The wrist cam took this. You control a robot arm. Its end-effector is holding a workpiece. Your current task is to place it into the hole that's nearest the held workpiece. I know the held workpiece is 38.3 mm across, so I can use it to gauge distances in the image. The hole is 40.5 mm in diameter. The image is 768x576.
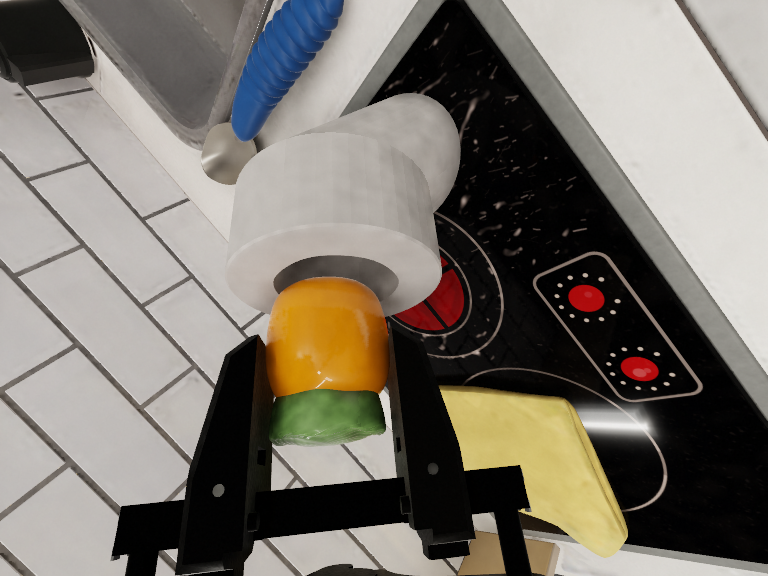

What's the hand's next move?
Shift the workpiece 3 mm to the right and 4 mm toward the viewer. Then slide it straight in.
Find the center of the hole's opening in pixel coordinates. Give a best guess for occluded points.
[337, 286]
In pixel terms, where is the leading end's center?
[328, 293]
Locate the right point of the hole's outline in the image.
[398, 285]
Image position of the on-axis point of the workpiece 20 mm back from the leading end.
[328, 350]
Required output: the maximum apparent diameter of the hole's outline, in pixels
125 px
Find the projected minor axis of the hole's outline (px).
55 px
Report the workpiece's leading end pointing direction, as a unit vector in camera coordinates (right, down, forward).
[-0.06, -0.91, 0.41]
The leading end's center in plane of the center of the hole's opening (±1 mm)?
Yes
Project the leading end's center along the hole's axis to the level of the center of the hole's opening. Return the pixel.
[328, 292]
